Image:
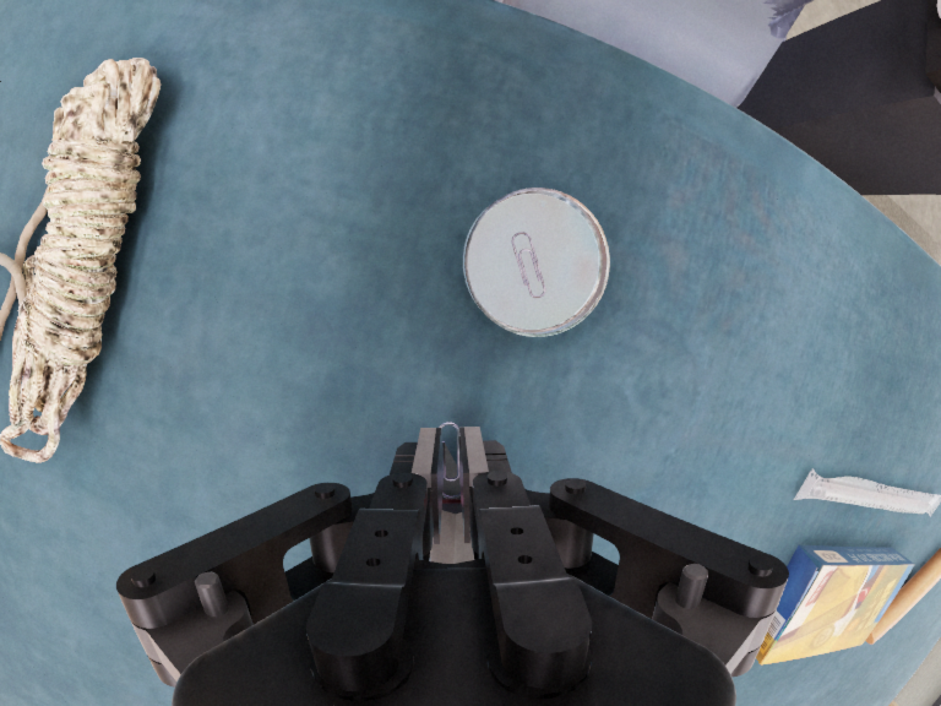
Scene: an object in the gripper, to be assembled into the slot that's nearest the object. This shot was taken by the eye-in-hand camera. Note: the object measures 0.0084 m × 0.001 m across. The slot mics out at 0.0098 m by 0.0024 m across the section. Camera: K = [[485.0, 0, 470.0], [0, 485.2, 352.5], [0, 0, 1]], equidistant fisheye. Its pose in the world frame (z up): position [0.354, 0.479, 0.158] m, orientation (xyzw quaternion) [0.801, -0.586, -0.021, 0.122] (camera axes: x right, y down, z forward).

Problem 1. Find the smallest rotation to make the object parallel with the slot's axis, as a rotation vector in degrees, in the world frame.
[0, -1, -4]

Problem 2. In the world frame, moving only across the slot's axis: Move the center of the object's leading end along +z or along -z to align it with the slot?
+z

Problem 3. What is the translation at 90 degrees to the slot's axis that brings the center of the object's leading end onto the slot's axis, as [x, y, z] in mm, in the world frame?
[0.1, -0.5, 1.5]

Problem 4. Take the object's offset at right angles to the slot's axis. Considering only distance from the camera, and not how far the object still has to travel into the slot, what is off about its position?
It is too far from the camera

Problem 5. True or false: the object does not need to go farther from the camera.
True

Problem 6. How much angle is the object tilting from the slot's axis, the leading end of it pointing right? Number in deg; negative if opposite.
4

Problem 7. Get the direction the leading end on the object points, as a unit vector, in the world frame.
[-0.95, -0.33, 0.02]

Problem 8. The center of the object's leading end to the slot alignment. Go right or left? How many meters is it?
0.001 m right

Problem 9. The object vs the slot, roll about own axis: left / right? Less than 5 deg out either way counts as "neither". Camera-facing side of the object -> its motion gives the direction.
neither
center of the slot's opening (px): (453, 501)
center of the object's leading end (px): (452, 498)
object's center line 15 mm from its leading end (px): (451, 460)
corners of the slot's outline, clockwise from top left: (439, 499), (467, 499), (468, 502), (439, 503)
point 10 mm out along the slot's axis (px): (455, 475)
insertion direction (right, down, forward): [-0.06, 0.97, 0.22]
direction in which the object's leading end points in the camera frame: [0.02, 0.98, 0.20]

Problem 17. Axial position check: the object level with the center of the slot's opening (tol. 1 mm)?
yes
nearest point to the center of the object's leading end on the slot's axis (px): (453, 501)
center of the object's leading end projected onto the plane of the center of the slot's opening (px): (452, 499)
